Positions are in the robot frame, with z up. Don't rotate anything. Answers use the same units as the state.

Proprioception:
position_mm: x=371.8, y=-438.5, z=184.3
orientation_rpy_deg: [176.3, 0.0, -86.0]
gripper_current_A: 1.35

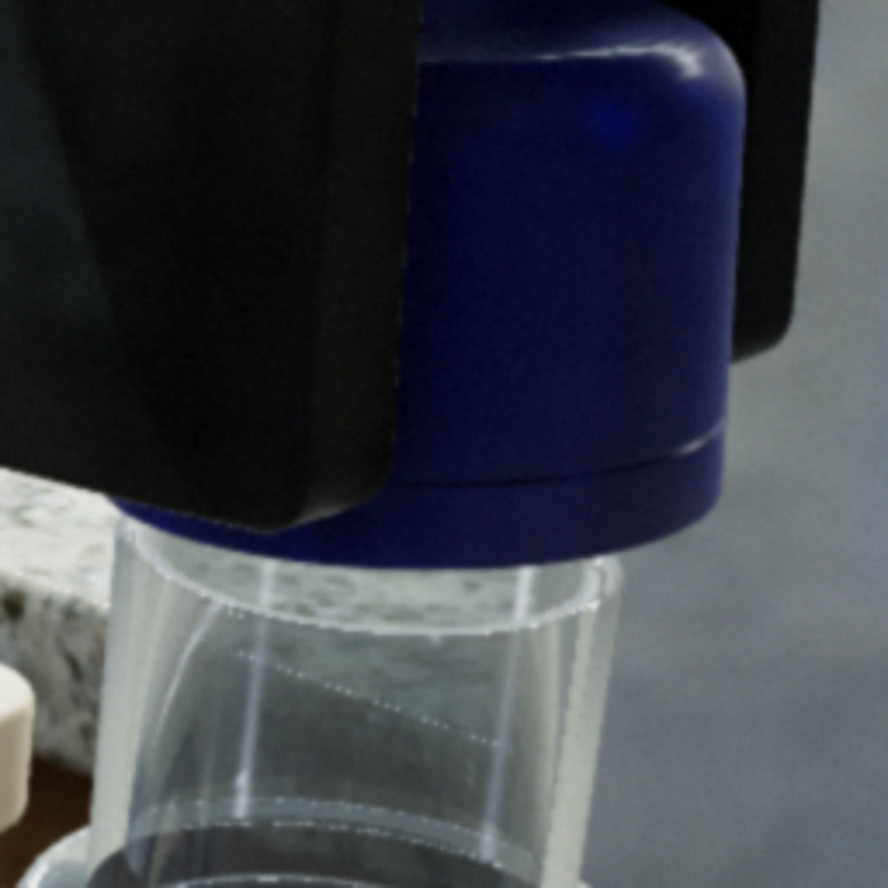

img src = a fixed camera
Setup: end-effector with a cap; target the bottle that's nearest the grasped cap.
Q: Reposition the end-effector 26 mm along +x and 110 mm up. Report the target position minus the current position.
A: x=26.0, y=0.0, z=110.0
